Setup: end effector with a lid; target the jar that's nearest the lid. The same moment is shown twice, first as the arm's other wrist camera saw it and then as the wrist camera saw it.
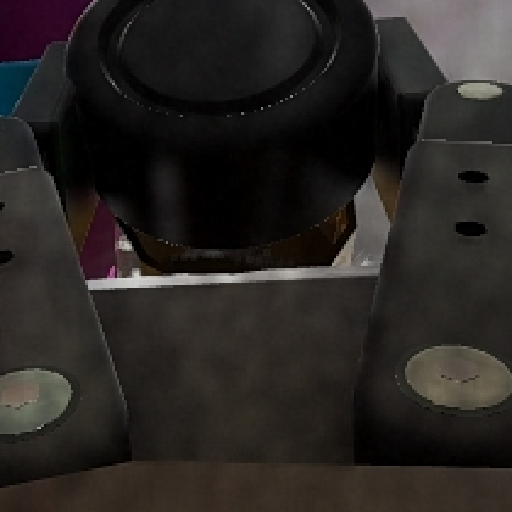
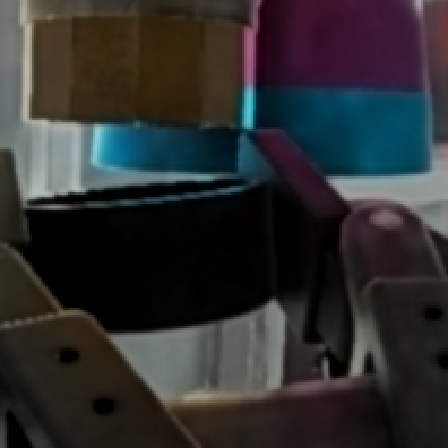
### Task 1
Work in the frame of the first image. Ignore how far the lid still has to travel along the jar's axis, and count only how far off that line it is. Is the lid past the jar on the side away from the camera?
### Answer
Yes
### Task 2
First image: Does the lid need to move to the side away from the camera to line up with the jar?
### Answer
No
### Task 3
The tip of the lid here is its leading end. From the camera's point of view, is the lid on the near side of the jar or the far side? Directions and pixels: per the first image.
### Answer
The far side.
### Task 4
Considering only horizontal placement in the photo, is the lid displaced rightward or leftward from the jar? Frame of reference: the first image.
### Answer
It's displaced leftward.
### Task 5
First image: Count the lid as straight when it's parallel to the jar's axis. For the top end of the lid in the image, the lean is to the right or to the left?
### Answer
left
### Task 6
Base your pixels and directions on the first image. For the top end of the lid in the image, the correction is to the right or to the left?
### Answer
right
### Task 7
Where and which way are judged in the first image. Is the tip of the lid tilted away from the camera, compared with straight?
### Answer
Yes
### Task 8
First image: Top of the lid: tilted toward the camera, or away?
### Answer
Toward
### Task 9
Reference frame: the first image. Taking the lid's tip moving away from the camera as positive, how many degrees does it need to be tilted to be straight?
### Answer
-2°
